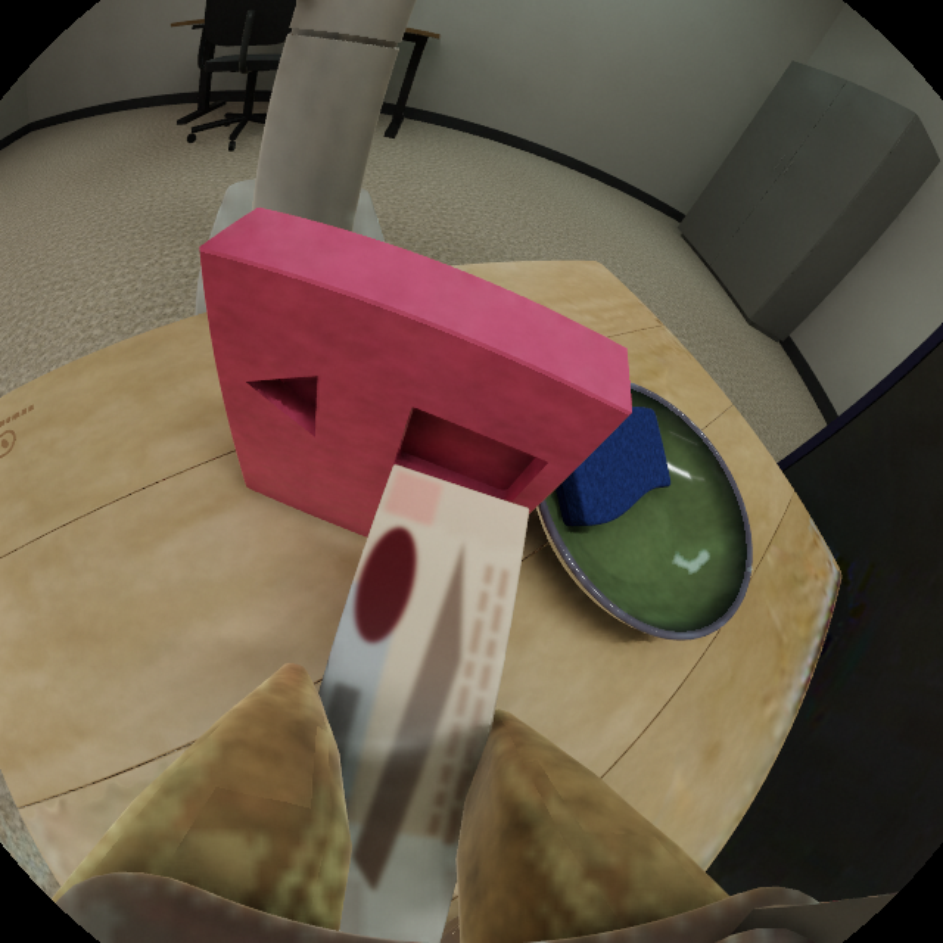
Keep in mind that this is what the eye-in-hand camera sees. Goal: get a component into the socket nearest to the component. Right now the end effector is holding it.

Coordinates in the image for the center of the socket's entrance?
(462, 466)
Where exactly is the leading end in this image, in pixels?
(449, 510)
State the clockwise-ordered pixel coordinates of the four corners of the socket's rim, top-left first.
(411, 406), (548, 462), (501, 513), (390, 470)
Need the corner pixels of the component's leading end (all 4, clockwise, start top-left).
(394, 462), (530, 507), (493, 547), (383, 512)
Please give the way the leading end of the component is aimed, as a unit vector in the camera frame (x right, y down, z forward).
[0.20, -0.81, 0.55]
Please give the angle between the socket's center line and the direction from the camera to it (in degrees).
55°
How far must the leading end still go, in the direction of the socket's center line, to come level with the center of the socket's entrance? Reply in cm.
1.89 cm
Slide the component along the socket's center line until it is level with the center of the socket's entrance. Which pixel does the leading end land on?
(461, 469)
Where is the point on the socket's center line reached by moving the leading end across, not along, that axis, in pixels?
(450, 508)
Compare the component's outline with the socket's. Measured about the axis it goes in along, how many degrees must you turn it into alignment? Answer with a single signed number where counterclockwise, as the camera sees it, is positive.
-3 degrees
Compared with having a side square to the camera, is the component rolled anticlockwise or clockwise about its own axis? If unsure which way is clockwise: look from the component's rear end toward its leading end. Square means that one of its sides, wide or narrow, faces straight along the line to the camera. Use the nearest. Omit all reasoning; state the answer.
Clockwise
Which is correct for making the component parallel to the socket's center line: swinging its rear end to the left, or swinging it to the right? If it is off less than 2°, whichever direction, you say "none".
none
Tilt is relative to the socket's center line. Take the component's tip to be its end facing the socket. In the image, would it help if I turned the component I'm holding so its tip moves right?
Yes
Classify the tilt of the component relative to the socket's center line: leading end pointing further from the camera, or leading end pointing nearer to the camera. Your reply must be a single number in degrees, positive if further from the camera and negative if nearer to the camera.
-1
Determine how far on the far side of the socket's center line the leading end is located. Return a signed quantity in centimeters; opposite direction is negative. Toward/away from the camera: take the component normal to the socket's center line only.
0.20
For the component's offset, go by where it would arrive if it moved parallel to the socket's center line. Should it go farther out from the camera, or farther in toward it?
Farther in toward the camera, 2.0 mm.
